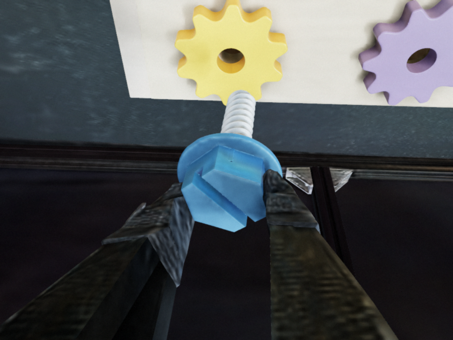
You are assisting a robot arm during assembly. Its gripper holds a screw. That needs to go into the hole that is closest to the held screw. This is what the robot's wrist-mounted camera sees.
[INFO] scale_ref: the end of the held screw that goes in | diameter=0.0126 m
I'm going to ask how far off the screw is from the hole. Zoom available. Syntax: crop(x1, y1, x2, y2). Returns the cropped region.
crop(150, 0, 360, 210)
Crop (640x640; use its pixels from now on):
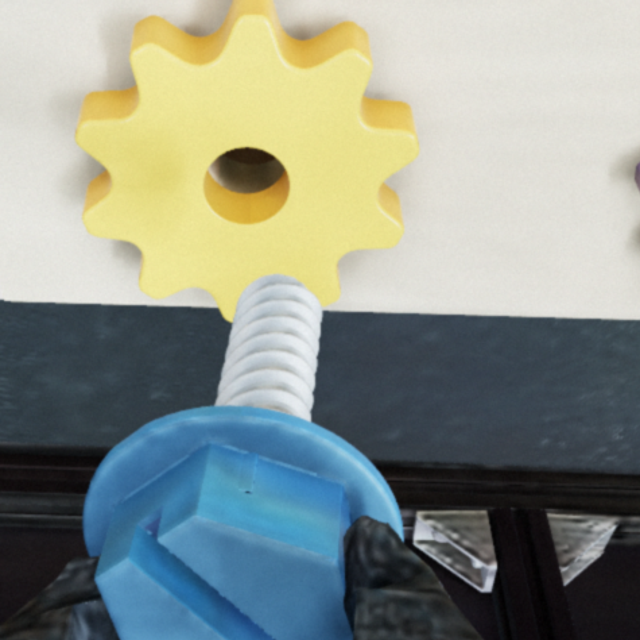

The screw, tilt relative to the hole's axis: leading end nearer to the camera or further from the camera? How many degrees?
7 degrees further

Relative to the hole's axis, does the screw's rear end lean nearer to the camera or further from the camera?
Nearer

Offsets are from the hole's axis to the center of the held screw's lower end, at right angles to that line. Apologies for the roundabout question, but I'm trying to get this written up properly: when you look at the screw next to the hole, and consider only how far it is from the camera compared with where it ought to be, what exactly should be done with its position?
Move it closer to the camera

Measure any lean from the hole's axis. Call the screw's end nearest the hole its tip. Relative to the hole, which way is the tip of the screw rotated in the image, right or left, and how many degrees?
Right, 6 degrees

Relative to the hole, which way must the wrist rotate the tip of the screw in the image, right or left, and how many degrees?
Left, 6 degrees

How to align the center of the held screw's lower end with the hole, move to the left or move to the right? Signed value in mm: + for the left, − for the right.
+4.1

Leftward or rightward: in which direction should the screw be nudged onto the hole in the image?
Leftward
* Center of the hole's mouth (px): (246, 187)
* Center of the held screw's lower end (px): (275, 308)
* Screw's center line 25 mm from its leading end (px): (257, 415)
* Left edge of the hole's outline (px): (203, 188)
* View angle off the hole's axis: 32 degrees
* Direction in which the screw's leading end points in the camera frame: [0.12, -0.66, 0.74]
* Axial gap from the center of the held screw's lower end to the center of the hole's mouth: 28.9 mm
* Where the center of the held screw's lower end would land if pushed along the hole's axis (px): (272, 193)
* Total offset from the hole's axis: 4.3 mm
